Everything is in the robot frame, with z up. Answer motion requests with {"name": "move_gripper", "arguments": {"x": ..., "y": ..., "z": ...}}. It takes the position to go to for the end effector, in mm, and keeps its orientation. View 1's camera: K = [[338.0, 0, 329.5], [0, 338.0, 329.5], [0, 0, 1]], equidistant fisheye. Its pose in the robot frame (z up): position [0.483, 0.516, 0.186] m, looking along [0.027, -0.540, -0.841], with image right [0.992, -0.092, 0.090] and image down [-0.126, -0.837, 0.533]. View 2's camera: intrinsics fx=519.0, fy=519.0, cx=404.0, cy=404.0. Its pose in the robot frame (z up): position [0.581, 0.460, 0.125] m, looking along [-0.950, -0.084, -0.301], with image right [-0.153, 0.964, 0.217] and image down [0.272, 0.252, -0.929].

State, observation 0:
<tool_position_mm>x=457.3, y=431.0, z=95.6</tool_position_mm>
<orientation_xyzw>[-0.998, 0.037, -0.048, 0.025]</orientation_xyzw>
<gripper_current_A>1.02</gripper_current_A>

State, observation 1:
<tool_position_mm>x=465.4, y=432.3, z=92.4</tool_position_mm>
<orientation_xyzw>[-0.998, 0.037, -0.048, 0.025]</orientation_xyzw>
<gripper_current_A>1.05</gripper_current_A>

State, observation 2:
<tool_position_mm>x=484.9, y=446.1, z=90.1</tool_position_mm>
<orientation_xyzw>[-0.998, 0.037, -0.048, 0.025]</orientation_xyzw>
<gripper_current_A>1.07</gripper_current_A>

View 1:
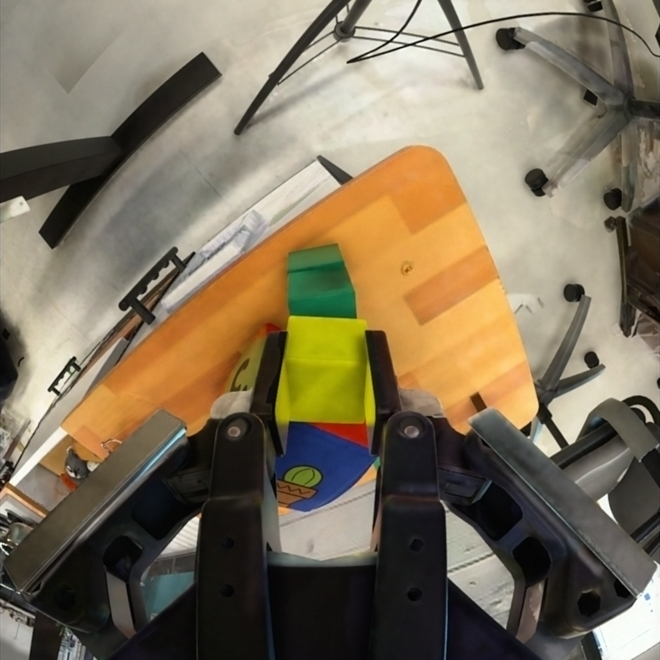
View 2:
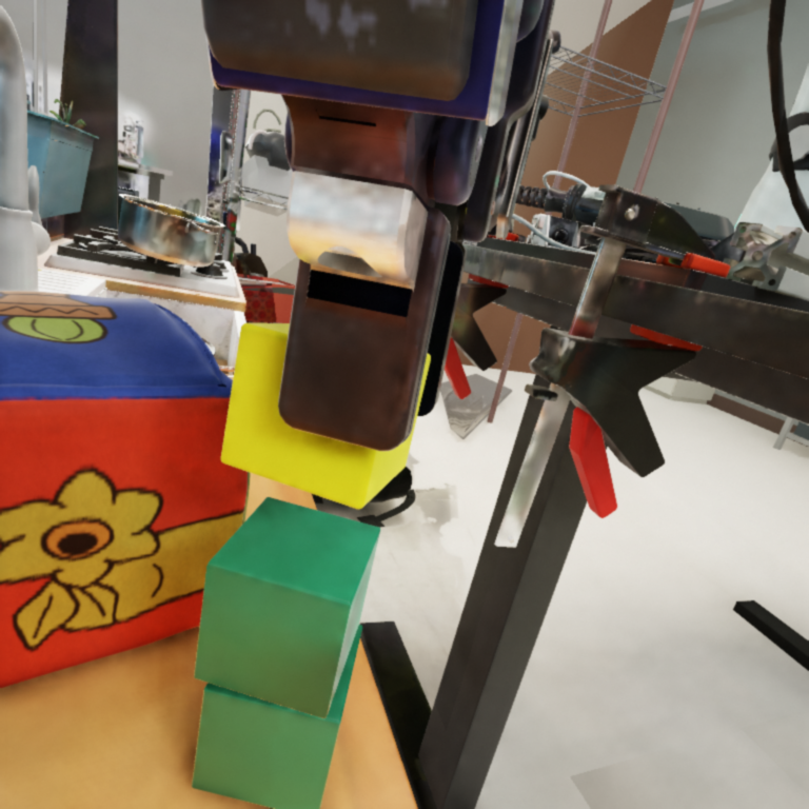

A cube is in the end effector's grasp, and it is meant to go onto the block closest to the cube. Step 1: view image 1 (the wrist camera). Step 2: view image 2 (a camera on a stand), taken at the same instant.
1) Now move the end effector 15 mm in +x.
{"name": "move_gripper", "arguments": {"x": 499.9, "y": 446.1, "z": 90.1}}
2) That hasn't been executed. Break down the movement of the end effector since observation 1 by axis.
x=19.5, y=13.8, z=-2.3
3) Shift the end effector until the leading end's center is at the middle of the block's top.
{"name": "move_gripper", "arguments": {"x": 485.7, "y": 445.6, "z": 71.9}}
